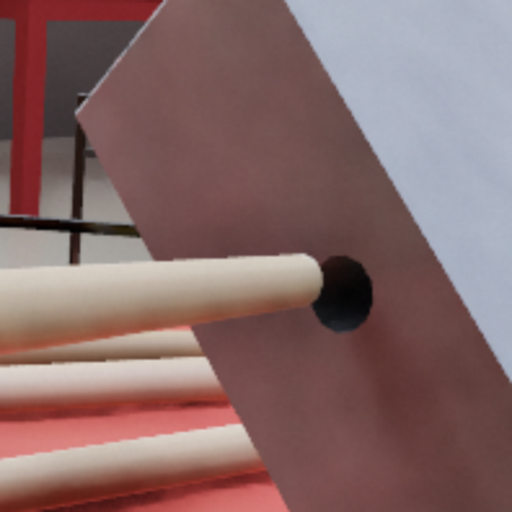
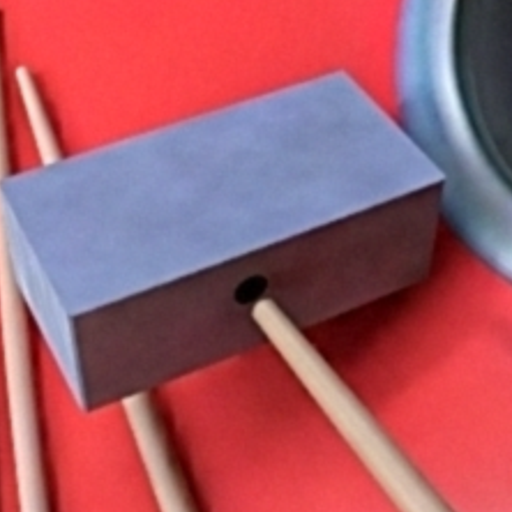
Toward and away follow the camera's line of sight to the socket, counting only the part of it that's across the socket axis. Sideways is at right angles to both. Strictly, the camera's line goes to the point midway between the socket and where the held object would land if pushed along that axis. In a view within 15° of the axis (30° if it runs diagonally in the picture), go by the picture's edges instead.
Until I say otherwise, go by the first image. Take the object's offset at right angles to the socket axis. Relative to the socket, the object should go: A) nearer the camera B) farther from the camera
B
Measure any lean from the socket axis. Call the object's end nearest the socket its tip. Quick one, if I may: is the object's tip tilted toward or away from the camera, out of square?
Away
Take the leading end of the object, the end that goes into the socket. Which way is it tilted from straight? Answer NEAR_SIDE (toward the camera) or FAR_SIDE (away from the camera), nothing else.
FAR_SIDE
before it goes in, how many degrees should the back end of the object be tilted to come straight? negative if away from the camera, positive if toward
-5°
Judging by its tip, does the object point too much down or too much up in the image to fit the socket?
down
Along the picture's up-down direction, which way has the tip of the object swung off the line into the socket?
Downward
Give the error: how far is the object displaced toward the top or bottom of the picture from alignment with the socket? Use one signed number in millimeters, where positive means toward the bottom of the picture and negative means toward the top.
-1.6 mm
